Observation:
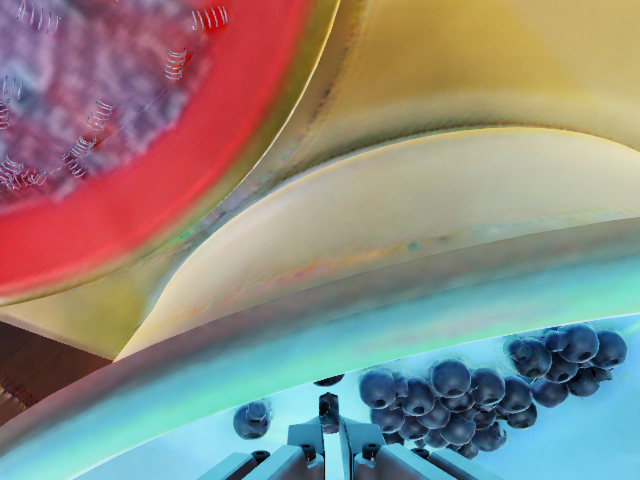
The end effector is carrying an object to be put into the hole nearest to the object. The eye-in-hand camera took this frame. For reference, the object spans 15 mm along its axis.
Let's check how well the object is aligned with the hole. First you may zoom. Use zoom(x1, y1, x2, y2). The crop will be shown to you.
zoom(280, 350, 380, 450)
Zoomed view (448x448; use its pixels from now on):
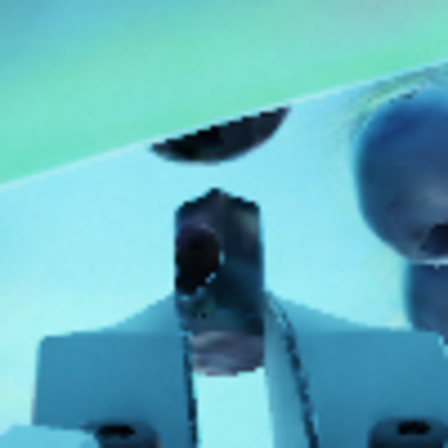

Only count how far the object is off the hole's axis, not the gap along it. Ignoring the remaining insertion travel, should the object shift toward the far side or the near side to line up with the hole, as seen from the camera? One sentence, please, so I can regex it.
It should shift toward the near side.

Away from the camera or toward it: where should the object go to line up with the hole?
Toward it

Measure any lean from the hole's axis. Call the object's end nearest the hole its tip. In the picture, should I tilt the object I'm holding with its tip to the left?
Yes
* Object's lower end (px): [216, 194]
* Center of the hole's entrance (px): [212, 134]
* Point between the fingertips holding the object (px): [220, 310]
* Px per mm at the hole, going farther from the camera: 5.3
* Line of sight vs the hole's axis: 62 deg
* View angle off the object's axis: 63 deg
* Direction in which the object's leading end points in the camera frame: [-0.02, -0.73, 0.68]
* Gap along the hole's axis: 3 mm
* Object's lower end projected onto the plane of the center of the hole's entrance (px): [212, 162]
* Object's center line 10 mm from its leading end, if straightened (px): [231, 295]
